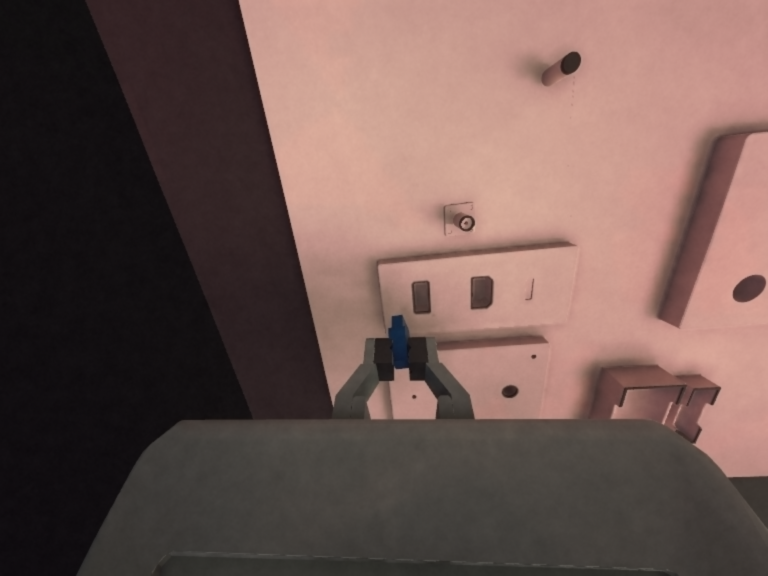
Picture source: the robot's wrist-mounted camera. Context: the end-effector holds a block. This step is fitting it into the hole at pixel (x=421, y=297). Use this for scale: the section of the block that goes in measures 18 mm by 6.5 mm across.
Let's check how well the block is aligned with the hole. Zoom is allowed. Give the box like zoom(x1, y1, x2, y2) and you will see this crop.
zoom(340, 270, 460, 390)
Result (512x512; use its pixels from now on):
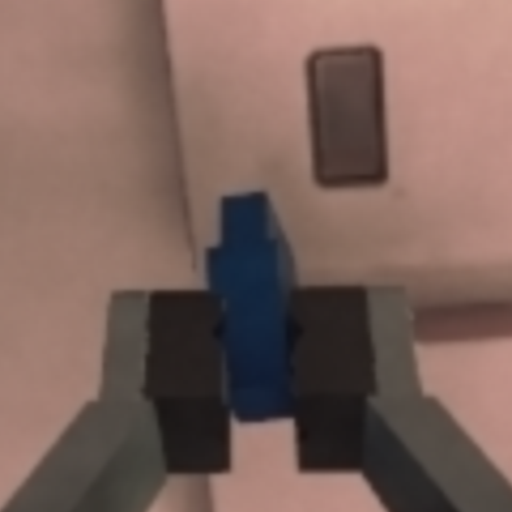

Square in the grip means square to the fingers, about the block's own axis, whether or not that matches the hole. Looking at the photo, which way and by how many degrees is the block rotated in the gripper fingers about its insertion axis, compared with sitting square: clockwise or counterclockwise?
counterclockwise, 12°

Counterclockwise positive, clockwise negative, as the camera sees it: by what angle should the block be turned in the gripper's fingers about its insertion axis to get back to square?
-12°

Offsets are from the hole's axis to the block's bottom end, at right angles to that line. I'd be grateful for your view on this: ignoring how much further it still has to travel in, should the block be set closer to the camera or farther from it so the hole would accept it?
closer

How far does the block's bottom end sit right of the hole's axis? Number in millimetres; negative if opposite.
-14.7

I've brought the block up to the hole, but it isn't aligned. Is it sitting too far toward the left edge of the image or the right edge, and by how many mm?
The left edge, 14.7 mm

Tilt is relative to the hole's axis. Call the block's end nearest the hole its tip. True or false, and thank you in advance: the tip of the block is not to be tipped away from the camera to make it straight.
False

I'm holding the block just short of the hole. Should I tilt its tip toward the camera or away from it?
Away from the camera.

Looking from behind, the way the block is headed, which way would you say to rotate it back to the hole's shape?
Clockwise.

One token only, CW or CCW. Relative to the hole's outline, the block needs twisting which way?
CW

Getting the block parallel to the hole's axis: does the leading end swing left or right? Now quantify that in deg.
left, 4°

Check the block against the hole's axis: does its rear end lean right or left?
left
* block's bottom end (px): [259, 229]
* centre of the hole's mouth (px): [348, 119]
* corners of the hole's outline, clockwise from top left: [314, 58], [374, 52], [381, 177], [323, 182]
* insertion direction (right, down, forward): [0.03, -0.38, 0.92]
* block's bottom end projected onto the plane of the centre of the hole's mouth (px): [256, 179]
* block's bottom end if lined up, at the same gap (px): [359, 164]
